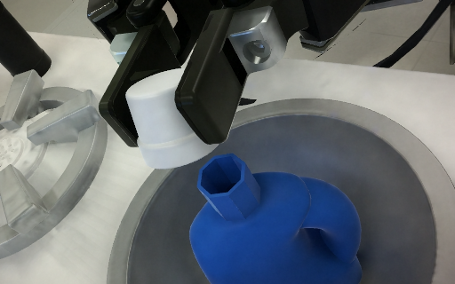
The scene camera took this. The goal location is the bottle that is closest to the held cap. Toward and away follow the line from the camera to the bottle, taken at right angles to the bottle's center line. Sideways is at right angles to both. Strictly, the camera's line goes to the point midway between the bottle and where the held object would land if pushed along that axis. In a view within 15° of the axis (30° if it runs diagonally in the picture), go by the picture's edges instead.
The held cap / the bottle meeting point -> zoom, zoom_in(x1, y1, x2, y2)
zoom_in(90, 44, 330, 284)
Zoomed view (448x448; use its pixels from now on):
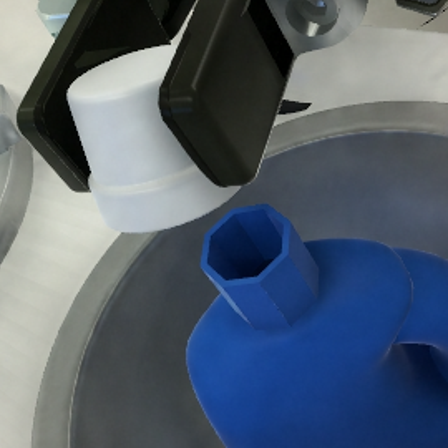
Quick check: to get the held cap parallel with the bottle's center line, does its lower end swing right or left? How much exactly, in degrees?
14° right
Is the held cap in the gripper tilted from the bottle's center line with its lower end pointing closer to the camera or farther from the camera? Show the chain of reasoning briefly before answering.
If it were straight, the held cap would be seen about 46° from end-on
It's seen about 67° from end-on
Its top leans 67 - 46 = 21° farther from the camera, so its lower end points closer to the camera
=> Closer
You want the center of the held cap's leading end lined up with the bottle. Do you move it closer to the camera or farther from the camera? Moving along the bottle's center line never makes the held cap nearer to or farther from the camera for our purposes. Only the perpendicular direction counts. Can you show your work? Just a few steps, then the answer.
Lower end at (174, 194), bottle at (245, 244)
Gap along the axis ≈ 29.8 mm
Pushed straight on, it lands at (239, 284)
Its miss has a component of 29.7 px closer to the camera
Scale that way ≈ 3.91 px/mm
Offset = 29.7 / 3.91 = 7.6 mm
=> Farther
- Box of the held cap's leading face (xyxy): [103, 158, 246, 234]
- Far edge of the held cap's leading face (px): (154, 173)
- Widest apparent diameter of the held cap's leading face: 151 px
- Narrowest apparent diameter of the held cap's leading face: 59 px
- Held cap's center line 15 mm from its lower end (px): (145, 114)
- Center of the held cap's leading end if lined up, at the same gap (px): (183, 151)
